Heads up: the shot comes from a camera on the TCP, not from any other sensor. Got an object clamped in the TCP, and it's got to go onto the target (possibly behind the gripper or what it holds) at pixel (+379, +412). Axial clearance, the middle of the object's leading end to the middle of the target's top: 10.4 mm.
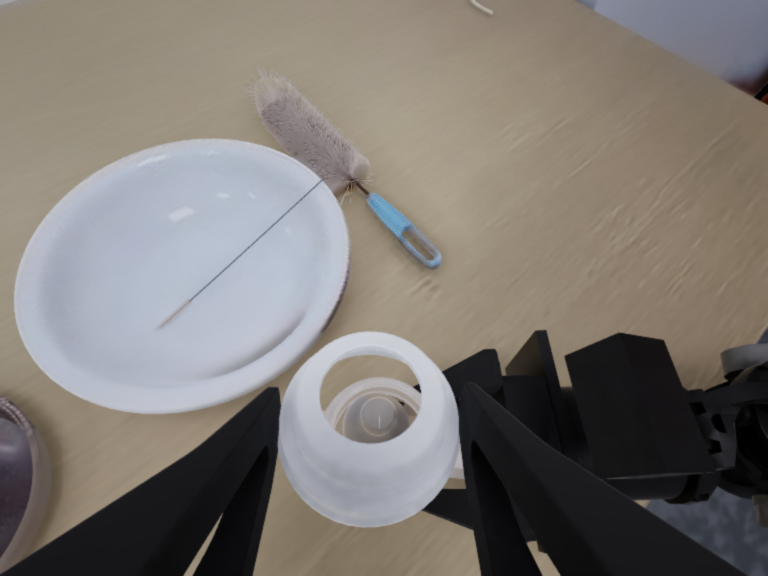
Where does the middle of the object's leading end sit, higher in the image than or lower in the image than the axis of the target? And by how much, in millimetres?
6 mm lower
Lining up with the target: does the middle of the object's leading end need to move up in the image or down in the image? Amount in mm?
6 mm up
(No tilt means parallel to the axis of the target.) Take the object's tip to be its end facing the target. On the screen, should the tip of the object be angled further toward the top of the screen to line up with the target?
Yes
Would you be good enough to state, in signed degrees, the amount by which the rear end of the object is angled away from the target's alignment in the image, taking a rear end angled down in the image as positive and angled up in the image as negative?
-9.7°
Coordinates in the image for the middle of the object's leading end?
(369, 425)
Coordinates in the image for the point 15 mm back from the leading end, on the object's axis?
(370, 404)
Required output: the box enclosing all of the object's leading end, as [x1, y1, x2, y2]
[278, 347, 457, 527]
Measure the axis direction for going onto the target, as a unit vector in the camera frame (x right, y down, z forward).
[-0.05, 0.48, 0.88]
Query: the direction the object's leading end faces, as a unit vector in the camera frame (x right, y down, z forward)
[-0.05, 0.62, 0.78]
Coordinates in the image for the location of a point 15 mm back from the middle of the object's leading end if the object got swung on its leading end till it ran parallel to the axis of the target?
(370, 414)
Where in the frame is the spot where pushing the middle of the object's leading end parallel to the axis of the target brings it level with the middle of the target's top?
(368, 431)
